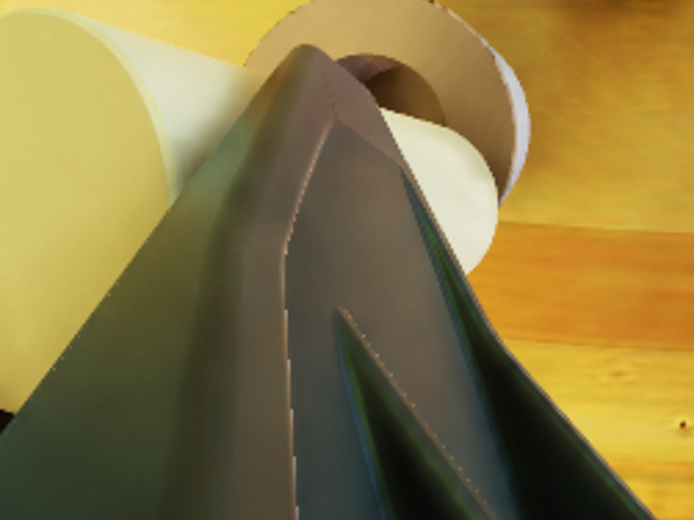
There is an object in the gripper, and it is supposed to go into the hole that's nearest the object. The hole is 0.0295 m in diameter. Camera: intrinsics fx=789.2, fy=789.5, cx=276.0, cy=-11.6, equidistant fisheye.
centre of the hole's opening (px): (364, 137)
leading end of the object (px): (414, 208)
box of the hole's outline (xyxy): [284, 53, 447, 220]
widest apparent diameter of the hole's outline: 167 px
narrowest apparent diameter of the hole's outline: 162 px
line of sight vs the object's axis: 17.7°
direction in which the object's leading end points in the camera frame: [0.46, 0.24, 0.85]
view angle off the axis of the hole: 14.0°
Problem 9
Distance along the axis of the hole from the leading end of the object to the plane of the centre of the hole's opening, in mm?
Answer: Unclear when looking along the axis: roughly 0 to 11 mm. A look from the side would settle it.
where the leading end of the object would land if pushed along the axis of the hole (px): (419, 204)
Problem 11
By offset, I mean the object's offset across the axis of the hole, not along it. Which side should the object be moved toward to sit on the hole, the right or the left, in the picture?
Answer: left
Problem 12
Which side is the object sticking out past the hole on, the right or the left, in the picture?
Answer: right
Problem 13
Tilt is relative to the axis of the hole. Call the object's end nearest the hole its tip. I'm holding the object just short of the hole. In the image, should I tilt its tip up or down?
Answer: Up
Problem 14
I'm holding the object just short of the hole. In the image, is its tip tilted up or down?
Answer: Down
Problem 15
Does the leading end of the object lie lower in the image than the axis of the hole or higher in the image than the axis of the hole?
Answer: lower
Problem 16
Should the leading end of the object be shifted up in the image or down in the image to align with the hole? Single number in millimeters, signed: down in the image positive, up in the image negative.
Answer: -11.8
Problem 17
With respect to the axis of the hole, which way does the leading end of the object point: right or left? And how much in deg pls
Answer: right, 7.5°
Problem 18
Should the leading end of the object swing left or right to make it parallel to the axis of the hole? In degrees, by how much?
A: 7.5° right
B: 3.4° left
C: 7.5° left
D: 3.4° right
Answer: C
